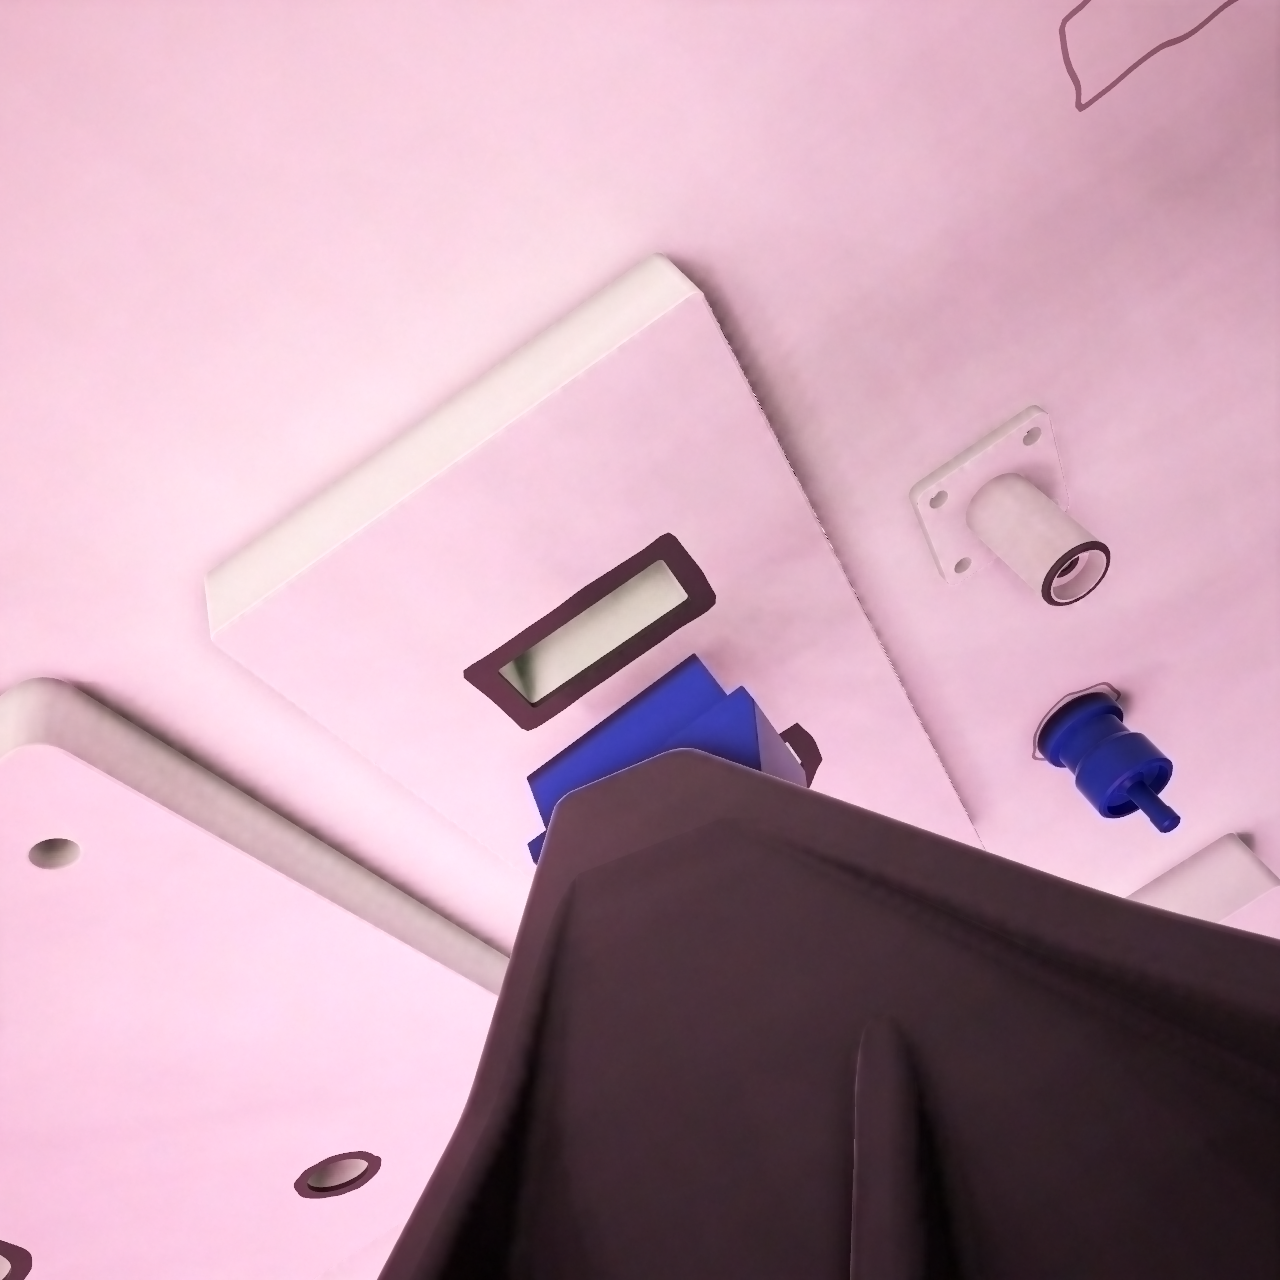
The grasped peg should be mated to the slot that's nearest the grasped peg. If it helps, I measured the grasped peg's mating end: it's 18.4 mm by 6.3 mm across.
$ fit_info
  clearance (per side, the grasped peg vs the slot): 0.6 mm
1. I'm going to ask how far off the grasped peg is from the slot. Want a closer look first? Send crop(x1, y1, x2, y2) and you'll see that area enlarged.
crop(410, 510, 800, 900)
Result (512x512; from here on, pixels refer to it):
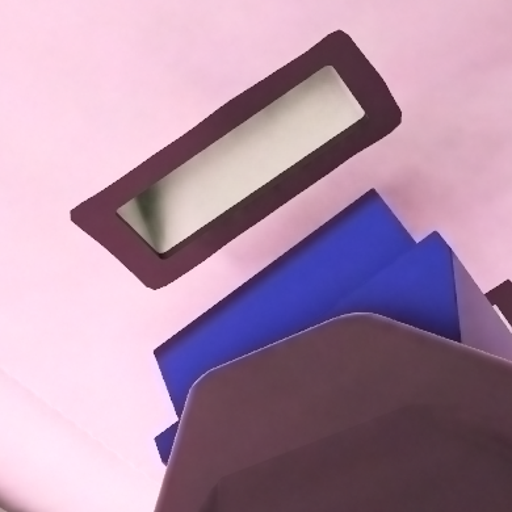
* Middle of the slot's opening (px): (244,165)
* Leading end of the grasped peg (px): (287,299)
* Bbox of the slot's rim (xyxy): [111, 61, 372, 262]
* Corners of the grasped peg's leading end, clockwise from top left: (152,350), (373,187), (418,248), (204,406)
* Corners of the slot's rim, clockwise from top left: (111,212), (330,61), (372,120), (163,262)
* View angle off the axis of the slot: 44.3°
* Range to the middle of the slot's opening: 10.3 cm
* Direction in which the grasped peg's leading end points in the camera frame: [-0.29, -0.43, 0.86]
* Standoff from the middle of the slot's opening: 13.4 mm
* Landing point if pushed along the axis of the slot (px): (224,175)
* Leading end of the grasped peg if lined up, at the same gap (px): (308,287)
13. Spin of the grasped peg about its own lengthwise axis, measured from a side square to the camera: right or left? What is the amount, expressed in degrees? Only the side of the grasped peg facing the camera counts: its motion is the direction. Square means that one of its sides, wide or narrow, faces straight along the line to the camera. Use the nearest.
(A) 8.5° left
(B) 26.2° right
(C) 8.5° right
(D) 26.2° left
A
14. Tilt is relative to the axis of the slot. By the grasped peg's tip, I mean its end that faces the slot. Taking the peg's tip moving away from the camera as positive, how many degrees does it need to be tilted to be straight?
-14.8°
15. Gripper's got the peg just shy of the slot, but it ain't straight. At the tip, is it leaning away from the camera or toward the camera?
Away
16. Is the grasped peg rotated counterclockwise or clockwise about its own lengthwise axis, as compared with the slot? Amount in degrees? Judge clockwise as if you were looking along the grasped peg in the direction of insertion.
Clockwise, 0.2°
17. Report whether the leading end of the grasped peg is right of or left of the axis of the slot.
Left
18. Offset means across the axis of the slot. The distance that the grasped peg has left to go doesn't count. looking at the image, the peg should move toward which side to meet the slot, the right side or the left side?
the right side
